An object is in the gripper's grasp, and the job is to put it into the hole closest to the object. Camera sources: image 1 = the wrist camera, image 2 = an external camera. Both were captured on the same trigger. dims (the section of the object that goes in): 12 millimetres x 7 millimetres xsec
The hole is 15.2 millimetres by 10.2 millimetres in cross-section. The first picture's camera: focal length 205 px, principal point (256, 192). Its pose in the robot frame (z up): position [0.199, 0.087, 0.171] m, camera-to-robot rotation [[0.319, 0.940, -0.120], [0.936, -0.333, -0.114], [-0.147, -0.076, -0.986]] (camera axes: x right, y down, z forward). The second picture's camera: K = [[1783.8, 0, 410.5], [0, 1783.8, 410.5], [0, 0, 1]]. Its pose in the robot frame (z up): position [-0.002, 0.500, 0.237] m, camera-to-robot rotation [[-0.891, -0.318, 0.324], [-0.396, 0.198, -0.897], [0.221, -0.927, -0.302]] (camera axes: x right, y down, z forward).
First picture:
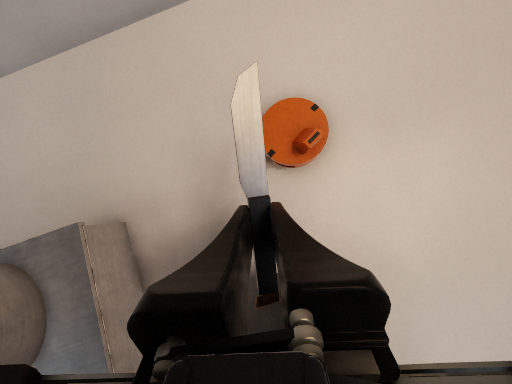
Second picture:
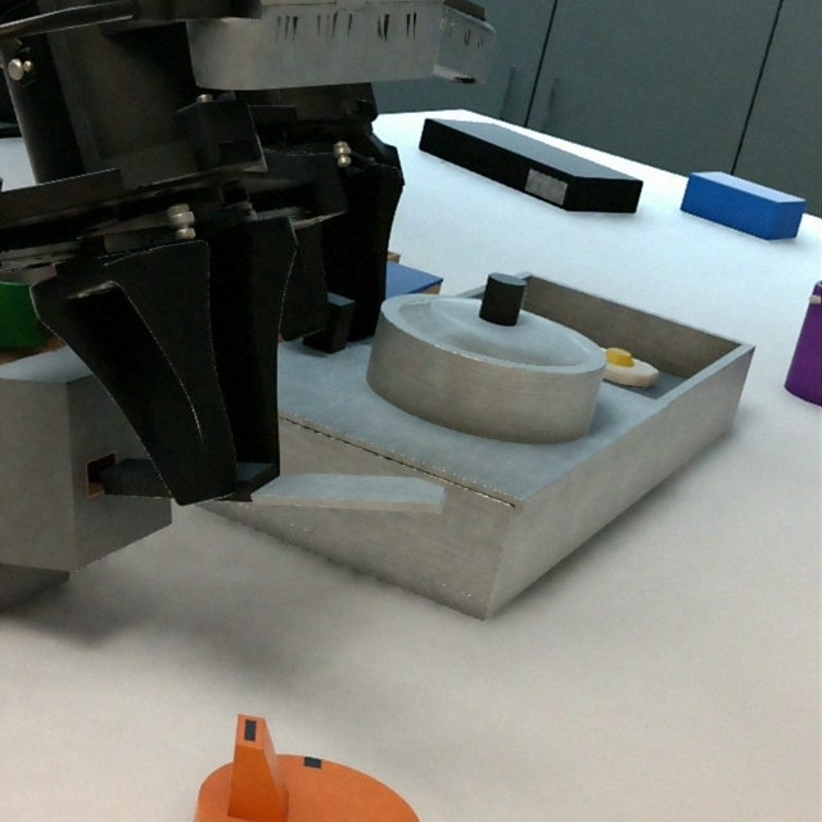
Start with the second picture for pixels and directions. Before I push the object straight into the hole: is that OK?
Not yet. Tilt the object's back end 2 degrees toward the bottom of the picture and 16 degrees away from the viewer, pivoting on its leading end. Roll it 11 degrees clockwise, as seen from its back end. Move the object 2.2 mm away from the viewer. Then slide it straight in.

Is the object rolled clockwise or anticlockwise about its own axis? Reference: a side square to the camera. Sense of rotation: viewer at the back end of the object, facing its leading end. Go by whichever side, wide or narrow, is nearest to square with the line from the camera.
Anticlockwise

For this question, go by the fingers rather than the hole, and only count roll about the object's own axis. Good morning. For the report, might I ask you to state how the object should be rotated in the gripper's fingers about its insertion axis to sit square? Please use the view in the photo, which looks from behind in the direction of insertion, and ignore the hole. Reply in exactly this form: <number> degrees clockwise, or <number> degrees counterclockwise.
11 degrees clockwise

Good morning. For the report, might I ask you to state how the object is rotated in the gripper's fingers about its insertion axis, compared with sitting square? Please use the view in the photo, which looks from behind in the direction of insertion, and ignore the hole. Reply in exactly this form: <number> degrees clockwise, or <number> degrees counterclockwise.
11 degrees counterclockwise
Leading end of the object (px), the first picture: (267, 290)
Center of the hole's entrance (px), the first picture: (267, 299)
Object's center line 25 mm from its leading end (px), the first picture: (264, 255)
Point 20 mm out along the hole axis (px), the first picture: (256, 271)
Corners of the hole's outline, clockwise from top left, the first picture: (257, 296), (278, 290), (279, 301), (256, 308)
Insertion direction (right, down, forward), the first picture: [0.35, 0.93, 0.14]
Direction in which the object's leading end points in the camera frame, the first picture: [0.10, 0.96, 0.27]
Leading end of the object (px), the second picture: (115, 476)
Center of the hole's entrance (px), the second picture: (102, 474)
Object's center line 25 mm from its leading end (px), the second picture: (173, 479)
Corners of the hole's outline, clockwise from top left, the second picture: (87, 463), (114, 452), (116, 484), (88, 496)
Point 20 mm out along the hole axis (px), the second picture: (158, 479)
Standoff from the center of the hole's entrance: 6.2 mm
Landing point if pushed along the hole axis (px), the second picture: (97, 474)
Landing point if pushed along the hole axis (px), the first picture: (270, 298)
